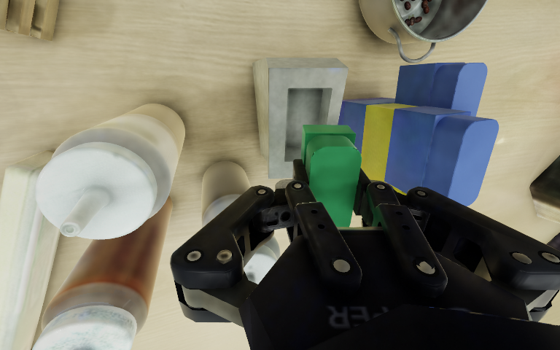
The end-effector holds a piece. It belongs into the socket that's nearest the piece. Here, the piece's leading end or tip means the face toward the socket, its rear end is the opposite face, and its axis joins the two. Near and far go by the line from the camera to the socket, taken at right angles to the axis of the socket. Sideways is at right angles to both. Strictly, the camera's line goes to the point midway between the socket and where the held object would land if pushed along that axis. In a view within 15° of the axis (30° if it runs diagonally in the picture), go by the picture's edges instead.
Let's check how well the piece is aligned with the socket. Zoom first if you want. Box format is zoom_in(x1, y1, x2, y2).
zoom_in(220, 40, 420, 240)
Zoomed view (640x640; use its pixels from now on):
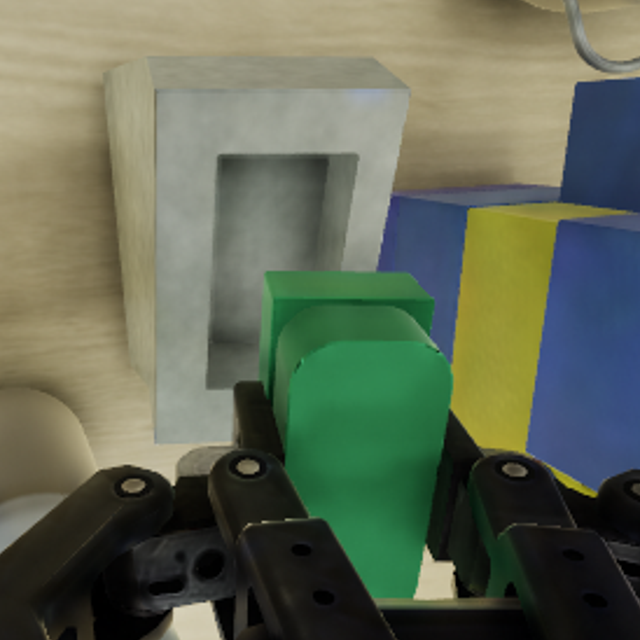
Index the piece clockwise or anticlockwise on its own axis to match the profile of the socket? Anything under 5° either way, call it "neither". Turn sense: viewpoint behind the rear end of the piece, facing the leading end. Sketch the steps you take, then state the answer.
Across its leading end, its midline runs from (256, 406) to (391, 407)
Matched to the socket, that would run from (256, 405) to (391, 407)
So it's rolled about 0°
Final answer: neither
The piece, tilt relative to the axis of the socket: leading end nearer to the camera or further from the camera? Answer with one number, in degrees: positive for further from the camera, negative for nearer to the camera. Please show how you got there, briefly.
If it were straight, the piece would be seen about 40° from end-on
It's seen about 27° from end-on
Its rear end leans 40 - 27 = 13° nearer to the camera, so its leading end points further from the camera
Final answer: 13
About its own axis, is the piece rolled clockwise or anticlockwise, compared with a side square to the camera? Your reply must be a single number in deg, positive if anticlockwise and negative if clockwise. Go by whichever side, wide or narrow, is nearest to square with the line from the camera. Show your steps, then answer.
Across its leading end, its midline runs from (256, 406) to (391, 407)
Square to the camera, that would run from (260, 430) to (389, 382)
So it's rolled about 23° clockwise
Final answer: -23
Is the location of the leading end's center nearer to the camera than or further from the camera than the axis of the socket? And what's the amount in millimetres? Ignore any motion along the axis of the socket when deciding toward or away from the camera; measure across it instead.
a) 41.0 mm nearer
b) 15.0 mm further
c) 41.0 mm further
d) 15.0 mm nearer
b
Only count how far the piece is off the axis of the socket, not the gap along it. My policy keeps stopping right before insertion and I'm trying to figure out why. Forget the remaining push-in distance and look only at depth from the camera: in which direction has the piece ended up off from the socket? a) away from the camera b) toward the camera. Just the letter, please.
a
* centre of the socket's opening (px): (275, 282)
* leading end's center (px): (324, 406)
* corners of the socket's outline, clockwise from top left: (216, 153), (359, 152), (322, 385), (205, 390)
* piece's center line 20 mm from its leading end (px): (339, 447)
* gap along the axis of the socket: 34.5 mm
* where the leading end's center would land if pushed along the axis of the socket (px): (293, 329)
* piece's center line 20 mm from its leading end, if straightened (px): (347, 463)
